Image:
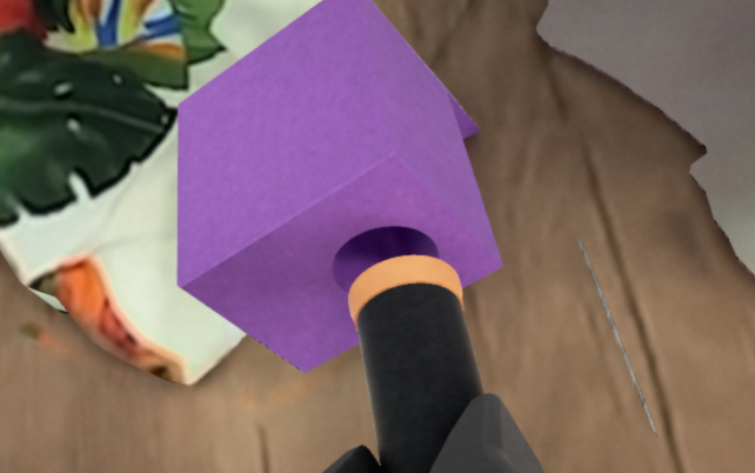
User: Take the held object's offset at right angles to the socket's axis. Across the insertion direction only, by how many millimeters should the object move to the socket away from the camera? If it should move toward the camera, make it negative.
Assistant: +5.6 mm

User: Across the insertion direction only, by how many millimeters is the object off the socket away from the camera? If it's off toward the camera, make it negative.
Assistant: -5.6 mm

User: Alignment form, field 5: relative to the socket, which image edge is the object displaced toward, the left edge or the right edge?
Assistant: Right edge

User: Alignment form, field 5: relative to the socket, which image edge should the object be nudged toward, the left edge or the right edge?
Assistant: Left edge

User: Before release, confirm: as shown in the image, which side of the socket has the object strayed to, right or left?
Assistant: Right
